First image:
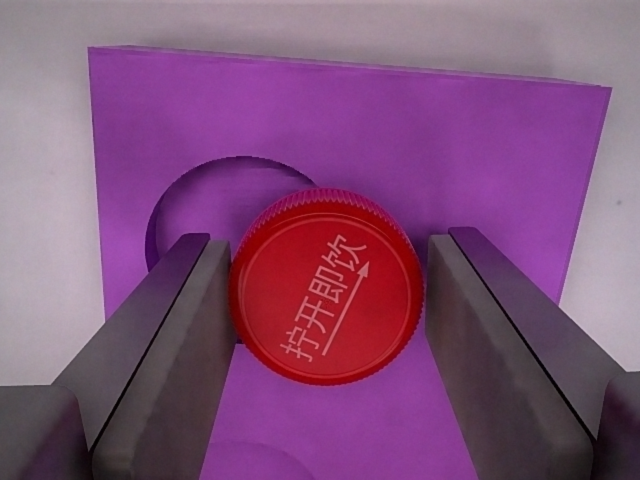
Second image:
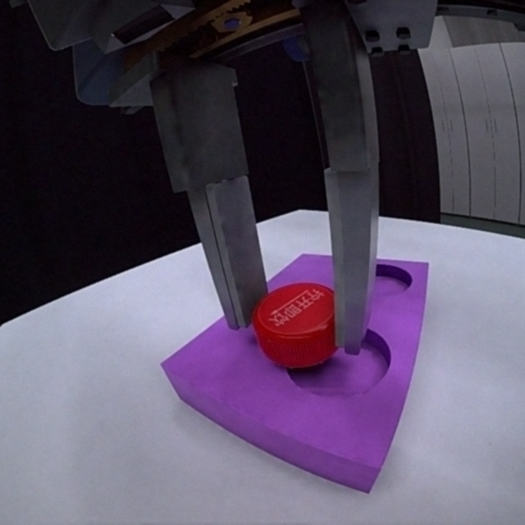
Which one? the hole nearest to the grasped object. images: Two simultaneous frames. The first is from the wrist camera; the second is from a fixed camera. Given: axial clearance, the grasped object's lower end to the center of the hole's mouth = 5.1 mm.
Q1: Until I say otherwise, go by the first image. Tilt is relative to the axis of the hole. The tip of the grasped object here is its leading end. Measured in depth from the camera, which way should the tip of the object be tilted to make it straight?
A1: Toward the camera
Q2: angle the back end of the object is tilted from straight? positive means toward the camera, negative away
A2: +6°
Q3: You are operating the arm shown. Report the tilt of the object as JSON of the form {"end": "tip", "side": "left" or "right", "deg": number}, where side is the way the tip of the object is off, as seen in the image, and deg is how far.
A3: {"end": "tip", "side": "right", "deg": 2}
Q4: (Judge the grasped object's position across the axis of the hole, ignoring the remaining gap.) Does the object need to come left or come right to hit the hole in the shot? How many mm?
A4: Left, 14 mm
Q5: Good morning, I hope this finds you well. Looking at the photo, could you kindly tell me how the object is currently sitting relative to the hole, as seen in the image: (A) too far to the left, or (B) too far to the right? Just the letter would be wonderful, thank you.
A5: B
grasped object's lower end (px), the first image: (324, 275)
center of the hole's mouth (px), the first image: (247, 256)
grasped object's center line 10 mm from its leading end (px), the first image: (325, 294)
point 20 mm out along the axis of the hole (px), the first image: (233, 308)
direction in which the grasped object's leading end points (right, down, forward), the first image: [-0.01, -0.24, 0.97]
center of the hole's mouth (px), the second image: (338, 355)
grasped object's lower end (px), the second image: (301, 334)
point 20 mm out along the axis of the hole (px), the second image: (336, 304)
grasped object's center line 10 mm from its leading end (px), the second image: (297, 312)
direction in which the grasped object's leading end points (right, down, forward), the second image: [0.22, 0.87, 0.45]
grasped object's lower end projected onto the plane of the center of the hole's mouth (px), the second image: (303, 345)
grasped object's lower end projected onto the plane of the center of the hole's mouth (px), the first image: (323, 263)
